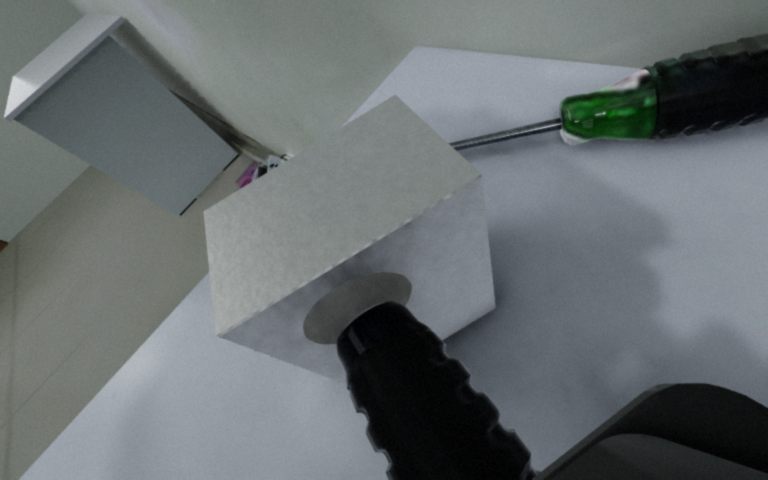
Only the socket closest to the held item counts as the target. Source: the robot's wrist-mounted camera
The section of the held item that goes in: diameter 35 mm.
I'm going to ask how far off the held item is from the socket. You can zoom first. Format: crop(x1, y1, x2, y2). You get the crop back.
crop(250, 190, 540, 480)
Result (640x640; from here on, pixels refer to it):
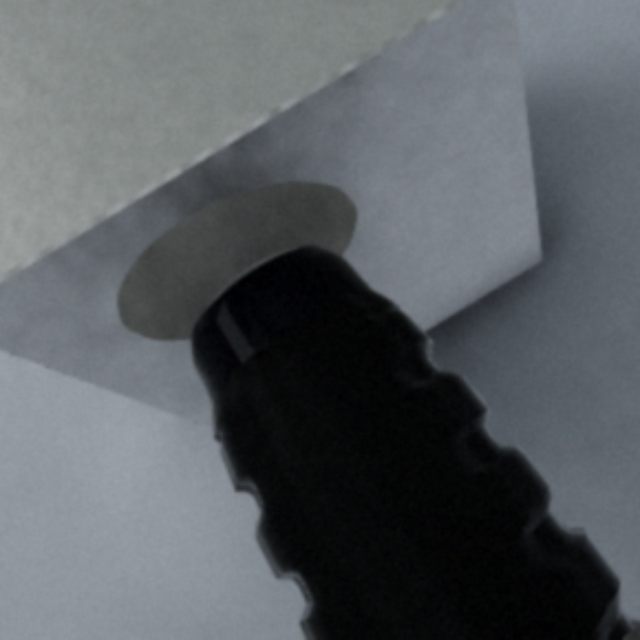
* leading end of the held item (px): (252, 283)
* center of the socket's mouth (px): (243, 267)
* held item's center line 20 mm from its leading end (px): (326, 396)
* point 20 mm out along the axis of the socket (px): (297, 387)
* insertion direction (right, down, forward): [-0.41, -0.68, 0.61]
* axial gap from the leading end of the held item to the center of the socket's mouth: 1.3 mm
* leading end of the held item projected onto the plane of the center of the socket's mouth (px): (249, 276)
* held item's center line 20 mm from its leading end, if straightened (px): (306, 403)

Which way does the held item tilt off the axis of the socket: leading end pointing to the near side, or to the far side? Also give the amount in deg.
near side, 7°

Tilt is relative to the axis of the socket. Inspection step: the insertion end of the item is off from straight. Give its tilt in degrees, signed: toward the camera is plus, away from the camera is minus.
7°

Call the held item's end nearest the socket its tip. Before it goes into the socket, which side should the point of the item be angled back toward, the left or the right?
It should be angled back toward the right.

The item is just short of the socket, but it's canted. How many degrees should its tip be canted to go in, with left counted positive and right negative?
-8°

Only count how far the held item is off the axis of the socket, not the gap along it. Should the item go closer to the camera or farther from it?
Closer

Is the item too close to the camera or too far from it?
Too far
